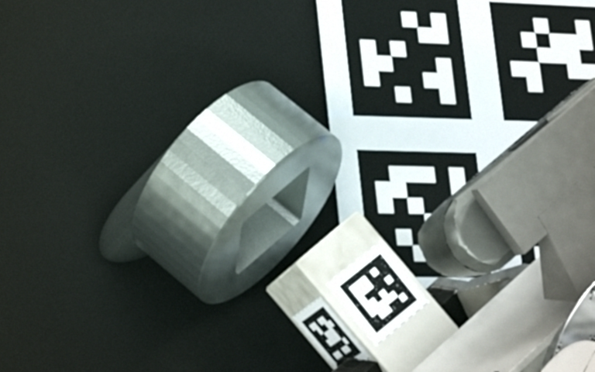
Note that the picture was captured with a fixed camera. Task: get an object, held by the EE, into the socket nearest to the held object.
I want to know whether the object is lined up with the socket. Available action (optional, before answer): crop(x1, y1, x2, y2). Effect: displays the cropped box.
crop(220, 32, 560, 372)
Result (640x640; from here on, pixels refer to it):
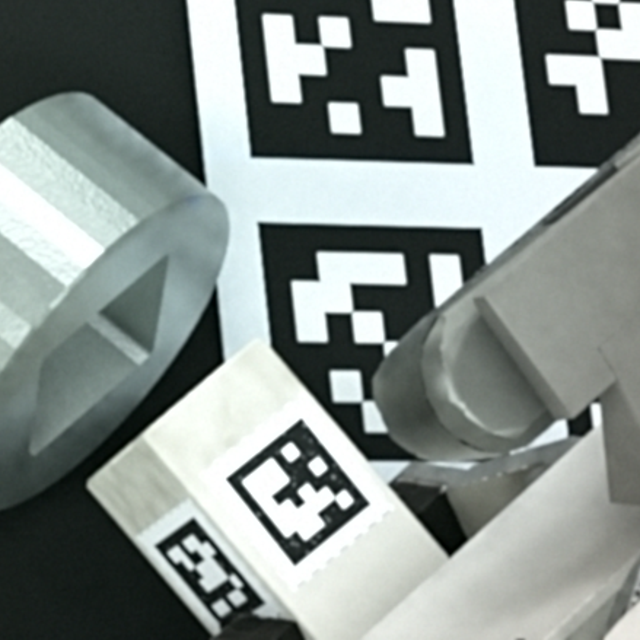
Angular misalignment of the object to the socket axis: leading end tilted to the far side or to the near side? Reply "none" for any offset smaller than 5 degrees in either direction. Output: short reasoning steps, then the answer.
If it were straight, the object would be seen about 72° from end-on
It's seen about 90° from end-on
Its back end leans 90 - 72 = 18° to the far side, so its leading end points to the near side
So: Near side
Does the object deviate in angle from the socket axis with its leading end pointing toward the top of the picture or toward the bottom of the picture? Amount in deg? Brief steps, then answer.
Leading end at (171, 409)
50 mm back along its center line: (358, 629)
If it were straight, that would be at (387, 588)
The difference has a component of 51.1 px toward the bottom of the picture
At about 5.83 px/mm, that's 51.1 / 5.83 = 8.8 mm
Its back end leans asin(8.8 / 50) = 10° that way, so its leading end points toward the top of the picture
So: 10 degrees up
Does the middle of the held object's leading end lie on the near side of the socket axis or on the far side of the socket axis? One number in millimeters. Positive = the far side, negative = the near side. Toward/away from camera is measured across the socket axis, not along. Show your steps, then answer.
Leading end at (171, 409), socket at (98, 356)
Gap along the axis ≈ 18.7 mm
Pushed straight in, it lands at (92, 344)
Its miss has a component of 12.2 px to the near side
Scale that way ≈ 1.84 px/mm
Offset = 12.2 / 1.84 = 6.6 mm
So: -6.6
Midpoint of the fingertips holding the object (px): (309, 595)
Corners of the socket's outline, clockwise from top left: (41, 360), (170, 250), (153, 353), (27, 461)
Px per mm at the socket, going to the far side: 1.8
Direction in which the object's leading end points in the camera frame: [-0.65, -0.76, 0.03]
